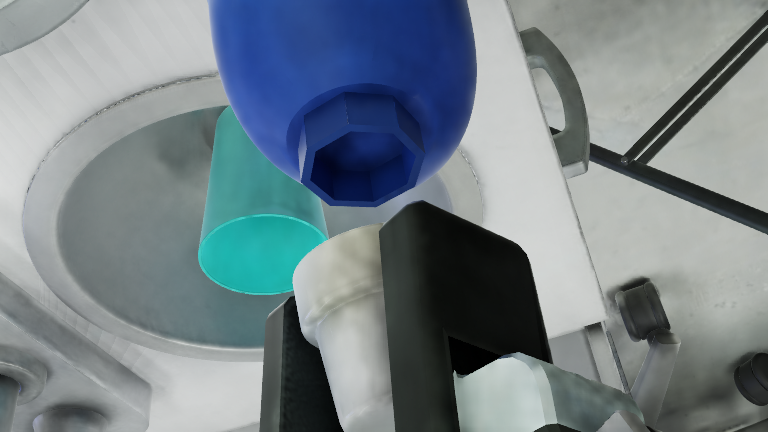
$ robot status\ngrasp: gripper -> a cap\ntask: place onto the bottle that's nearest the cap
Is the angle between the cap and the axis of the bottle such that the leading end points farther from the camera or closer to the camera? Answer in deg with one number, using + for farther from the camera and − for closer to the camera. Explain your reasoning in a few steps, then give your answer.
Leading end at (375, 264)
10 mm back along its center line: (390, 325)
If it were straight, that would be at (383, 321)
The difference has a component of 6.4 px farther from the camera
At about 3.87 px/mm, that's 6.4 / 3.87 = 1.7 mm
Its rear end leans asin(1.7 / 10) = 10° that way, so its leading end points closer to the camera
Answer: -10

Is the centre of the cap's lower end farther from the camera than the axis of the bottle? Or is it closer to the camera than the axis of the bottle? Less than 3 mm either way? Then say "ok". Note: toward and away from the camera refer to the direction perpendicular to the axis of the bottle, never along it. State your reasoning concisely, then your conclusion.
Leading end at (375, 264), bottle at (362, 168)
Gap along the axis ≈ 15.4 mm
Pushed straight on, it lands at (365, 186)
Its miss has a component of 17.7 px farther from the camera
Scale that way ≈ 4.32 px/mm
Offset = 17.7 / 4.32 = 4.1 mm
Answer: Farther

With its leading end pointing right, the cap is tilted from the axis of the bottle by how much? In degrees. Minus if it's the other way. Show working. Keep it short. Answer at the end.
Leading end at (375, 264)
10 mm back along its center line: (390, 325)
If it were straight, that would be at (383, 321)
The difference has a component of 6.9 px right
At about 7.17 px/mm, that's 6.9 / 7.17 = 1.0 mm
Its rear end leans asin(1.0 / 10) = 6° that way, so its leading end points left
Answer: -6

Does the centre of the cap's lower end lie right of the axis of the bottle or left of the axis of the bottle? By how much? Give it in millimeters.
0.0 mm

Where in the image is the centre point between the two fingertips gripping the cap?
(391, 283)

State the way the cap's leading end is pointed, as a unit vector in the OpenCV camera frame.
[-0.22, -0.84, 0.50]

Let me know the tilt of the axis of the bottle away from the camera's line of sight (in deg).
47°

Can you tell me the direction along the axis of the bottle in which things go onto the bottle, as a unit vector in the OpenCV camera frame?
[-0.11, -0.76, 0.64]
